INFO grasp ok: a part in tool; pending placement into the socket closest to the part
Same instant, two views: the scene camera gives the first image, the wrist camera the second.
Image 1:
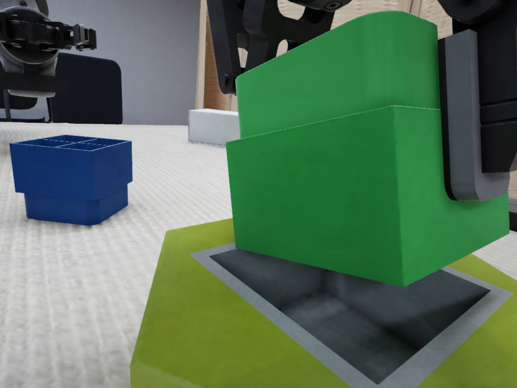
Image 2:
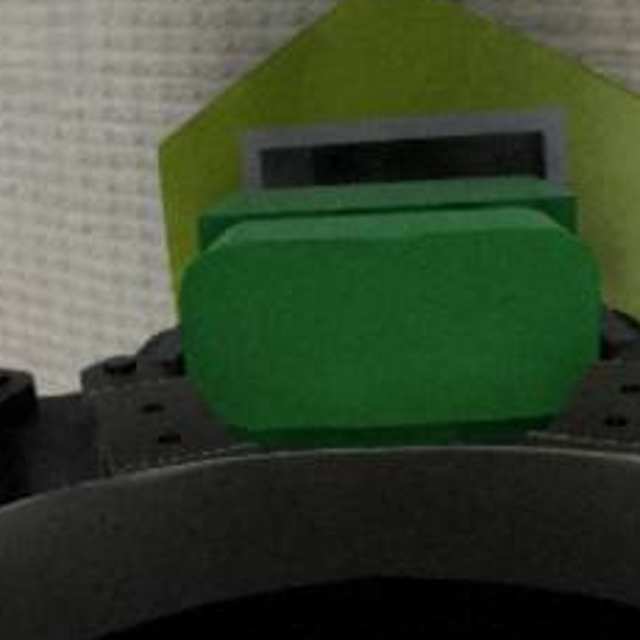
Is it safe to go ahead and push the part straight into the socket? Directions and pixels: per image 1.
No. Tilt the part's back end 12.7° to the right and 8.6° nearer to the camera, pivoting on its leading end. Shift the part 5 mm to the left and 6 mm nearer to the camera. Then guide it straight in.
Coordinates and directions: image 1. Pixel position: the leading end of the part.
[365, 240]
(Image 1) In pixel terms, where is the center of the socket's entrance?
[345, 272]
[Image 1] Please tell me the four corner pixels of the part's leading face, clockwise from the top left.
[234, 247], [347, 220], [510, 233], [404, 287]
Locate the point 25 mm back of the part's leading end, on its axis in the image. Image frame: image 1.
[360, 165]
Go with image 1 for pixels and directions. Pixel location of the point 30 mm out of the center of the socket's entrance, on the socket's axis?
[359, 184]
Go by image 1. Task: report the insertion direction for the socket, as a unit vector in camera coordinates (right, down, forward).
[-0.08, 0.96, 0.28]
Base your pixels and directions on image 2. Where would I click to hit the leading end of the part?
[392, 326]
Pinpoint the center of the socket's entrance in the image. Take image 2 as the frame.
[405, 283]
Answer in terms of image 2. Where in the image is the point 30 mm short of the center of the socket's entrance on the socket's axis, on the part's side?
[367, 320]
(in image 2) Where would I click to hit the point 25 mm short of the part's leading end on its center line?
[393, 364]
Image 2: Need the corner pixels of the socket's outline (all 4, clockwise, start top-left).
[259, 148], [543, 130], [552, 418], [286, 410]
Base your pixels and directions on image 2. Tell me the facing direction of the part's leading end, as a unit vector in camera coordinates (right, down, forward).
[0.03, -0.16, 0.99]
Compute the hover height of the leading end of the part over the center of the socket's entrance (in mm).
10
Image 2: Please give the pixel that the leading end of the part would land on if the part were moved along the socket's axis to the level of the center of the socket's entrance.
[403, 313]
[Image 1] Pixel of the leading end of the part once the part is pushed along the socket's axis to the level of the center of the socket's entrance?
[360, 268]
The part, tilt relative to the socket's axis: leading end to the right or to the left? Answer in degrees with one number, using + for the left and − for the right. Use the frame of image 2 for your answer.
15.3
